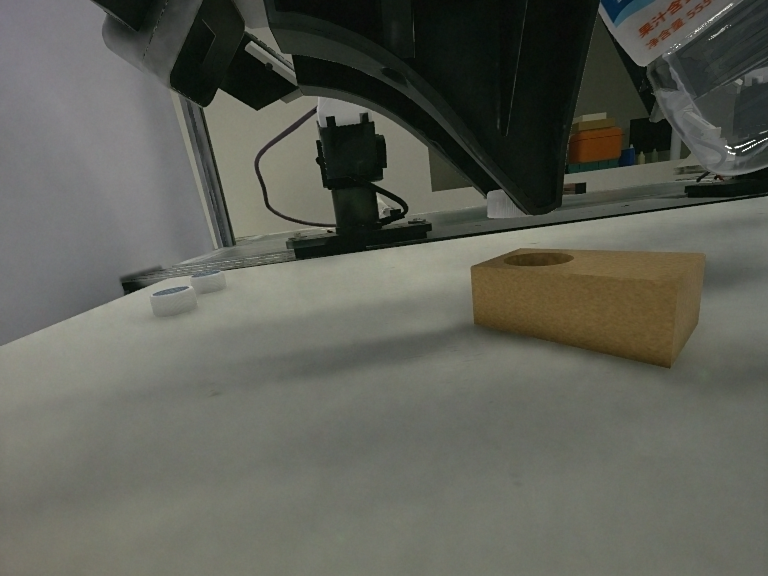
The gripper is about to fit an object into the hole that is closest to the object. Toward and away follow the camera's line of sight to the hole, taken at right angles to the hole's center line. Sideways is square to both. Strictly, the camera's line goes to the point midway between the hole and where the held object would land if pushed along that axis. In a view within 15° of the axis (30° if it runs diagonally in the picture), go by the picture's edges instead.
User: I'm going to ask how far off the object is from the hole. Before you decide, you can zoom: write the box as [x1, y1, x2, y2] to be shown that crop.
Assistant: [400, 170, 580, 350]
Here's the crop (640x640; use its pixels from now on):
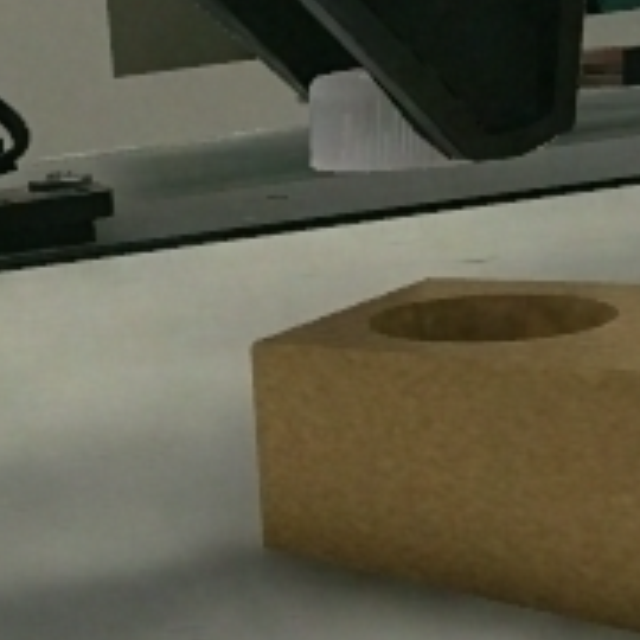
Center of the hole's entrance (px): (487, 316)
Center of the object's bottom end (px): (425, 155)
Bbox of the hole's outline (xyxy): [366, 293, 618, 342]
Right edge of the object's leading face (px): (547, 144)
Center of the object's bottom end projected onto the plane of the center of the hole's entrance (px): (429, 307)
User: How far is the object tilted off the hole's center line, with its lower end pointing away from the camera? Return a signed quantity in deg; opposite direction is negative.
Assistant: 1
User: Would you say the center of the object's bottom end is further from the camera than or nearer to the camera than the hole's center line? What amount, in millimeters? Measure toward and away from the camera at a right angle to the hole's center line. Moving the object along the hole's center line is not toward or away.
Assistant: Further, 7.3 mm
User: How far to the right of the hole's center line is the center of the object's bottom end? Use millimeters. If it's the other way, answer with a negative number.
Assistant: -6.9
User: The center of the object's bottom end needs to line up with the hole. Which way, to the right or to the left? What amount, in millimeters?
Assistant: Right, 6.9 mm
